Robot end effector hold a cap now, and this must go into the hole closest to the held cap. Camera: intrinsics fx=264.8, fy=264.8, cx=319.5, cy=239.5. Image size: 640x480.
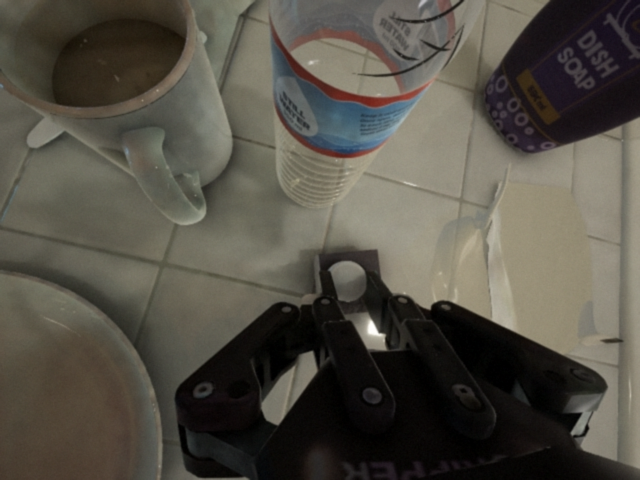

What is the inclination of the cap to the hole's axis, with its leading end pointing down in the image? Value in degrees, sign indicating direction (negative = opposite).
0

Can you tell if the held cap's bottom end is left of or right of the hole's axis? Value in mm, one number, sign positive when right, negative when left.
-5.0

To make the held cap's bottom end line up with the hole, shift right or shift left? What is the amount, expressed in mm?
right, 5.0 mm
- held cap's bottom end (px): (344, 280)
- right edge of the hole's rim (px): (369, 280)
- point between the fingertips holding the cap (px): (345, 285)
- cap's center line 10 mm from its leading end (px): (347, 280)
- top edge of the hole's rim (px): (350, 260)
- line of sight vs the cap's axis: 11 degrees
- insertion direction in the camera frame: [-0.14, 0.15, 0.98]

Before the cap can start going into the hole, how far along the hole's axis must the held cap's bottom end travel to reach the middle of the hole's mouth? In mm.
Can't tell exactly from nearly end-on: about 0 to 19 mm. A look from the side would settle it.
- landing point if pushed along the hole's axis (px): (343, 280)
